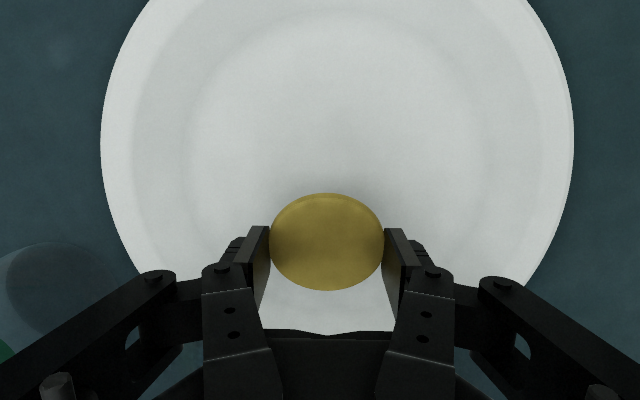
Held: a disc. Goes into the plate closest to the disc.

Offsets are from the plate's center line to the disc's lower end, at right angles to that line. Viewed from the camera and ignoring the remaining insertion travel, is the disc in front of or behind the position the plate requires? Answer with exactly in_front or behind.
behind
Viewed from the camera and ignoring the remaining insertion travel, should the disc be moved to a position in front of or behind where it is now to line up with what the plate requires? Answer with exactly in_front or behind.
in_front
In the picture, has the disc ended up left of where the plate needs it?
Yes
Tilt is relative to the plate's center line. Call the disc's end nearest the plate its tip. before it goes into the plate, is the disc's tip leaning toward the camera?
yes
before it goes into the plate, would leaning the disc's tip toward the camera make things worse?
yes
